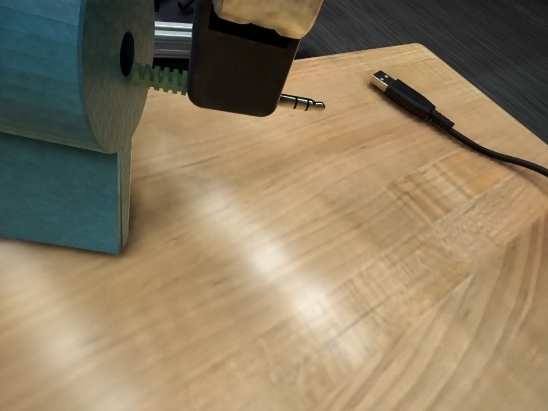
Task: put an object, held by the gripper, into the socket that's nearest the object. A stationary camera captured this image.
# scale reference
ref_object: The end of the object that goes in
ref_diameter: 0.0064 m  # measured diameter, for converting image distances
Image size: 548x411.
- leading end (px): (134, 74)
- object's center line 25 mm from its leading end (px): (235, 92)
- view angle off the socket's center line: 73°
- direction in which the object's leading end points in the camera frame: [-0.96, -0.08, -0.28]
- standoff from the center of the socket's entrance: 1.2 mm
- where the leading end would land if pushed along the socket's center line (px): (129, 73)
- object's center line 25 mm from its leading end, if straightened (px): (234, 99)
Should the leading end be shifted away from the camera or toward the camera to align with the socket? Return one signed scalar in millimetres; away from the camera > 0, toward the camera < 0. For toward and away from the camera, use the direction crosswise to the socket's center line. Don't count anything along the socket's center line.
-2.4
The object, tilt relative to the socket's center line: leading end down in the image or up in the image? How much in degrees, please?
4° down
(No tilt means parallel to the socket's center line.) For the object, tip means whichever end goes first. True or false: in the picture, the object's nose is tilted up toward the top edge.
False
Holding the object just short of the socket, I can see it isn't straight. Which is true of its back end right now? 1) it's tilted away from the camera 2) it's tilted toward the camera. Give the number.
1
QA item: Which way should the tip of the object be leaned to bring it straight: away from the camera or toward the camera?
The tip should be leaned 8° away from the camera.
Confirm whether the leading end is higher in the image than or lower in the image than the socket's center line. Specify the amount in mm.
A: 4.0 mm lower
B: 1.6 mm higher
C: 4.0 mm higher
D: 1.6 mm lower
A
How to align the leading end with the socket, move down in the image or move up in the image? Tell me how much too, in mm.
4.0 mm up
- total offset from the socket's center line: 4.7 mm
